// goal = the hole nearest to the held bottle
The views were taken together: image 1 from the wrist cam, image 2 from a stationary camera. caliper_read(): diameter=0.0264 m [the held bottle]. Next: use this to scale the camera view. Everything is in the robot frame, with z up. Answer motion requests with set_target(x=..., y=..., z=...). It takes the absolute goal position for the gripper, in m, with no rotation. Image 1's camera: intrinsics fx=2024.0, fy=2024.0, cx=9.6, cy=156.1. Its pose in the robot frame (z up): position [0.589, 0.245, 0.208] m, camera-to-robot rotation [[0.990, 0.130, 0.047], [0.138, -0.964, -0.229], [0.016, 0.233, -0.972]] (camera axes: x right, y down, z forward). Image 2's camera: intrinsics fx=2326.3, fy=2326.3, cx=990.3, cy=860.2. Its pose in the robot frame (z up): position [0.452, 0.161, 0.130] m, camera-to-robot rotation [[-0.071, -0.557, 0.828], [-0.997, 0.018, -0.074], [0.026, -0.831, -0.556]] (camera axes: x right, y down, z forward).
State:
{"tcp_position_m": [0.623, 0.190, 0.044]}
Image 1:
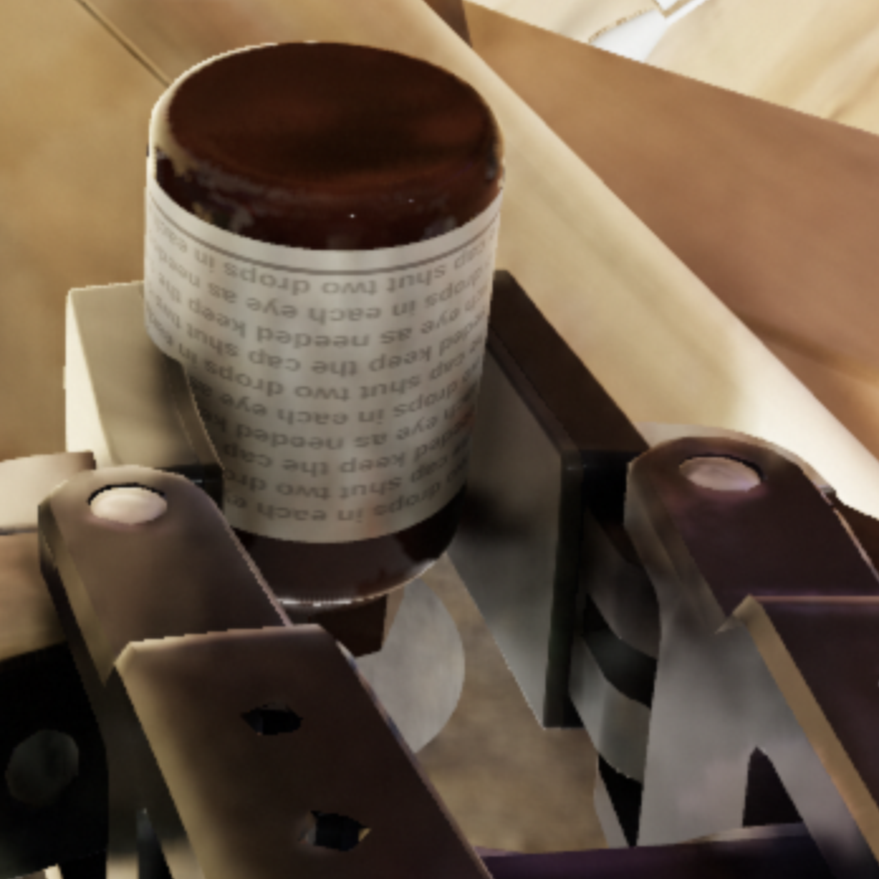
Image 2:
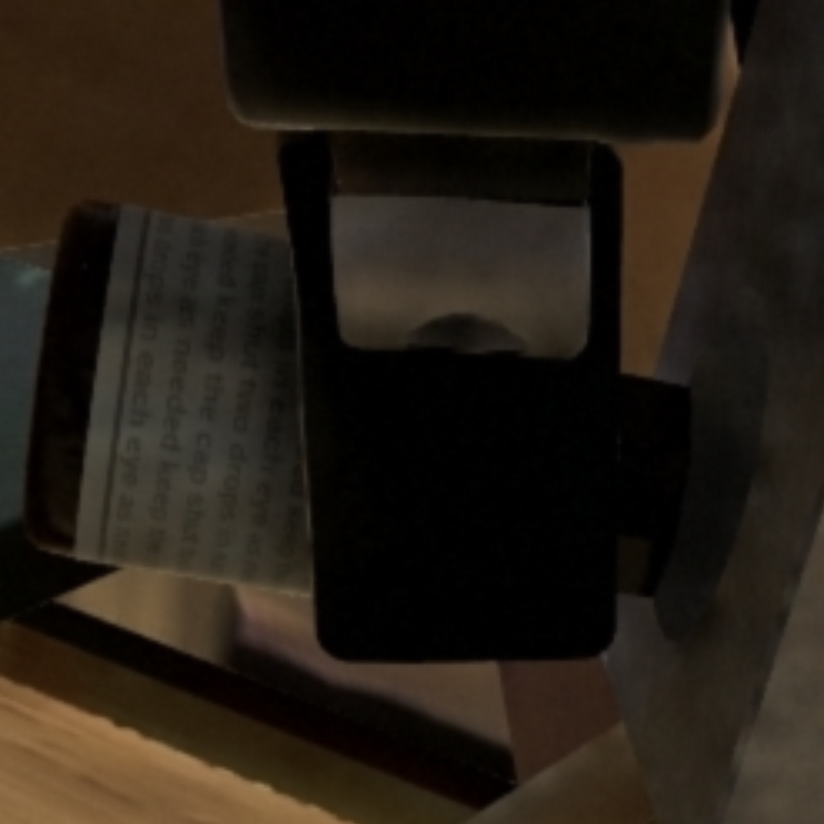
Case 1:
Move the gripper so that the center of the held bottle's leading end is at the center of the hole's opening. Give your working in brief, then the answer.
Now at [0.623, 0.190, 0.044]
Move by [0.000, -0.003, 0.002]
x: 0.623 + 0.000 = 0.623
y: 0.190 - 0.003 = 0.187
z: 0.044 + 0.002 = 0.046
So: set_target(x=0.623, y=0.187, z=0.046)
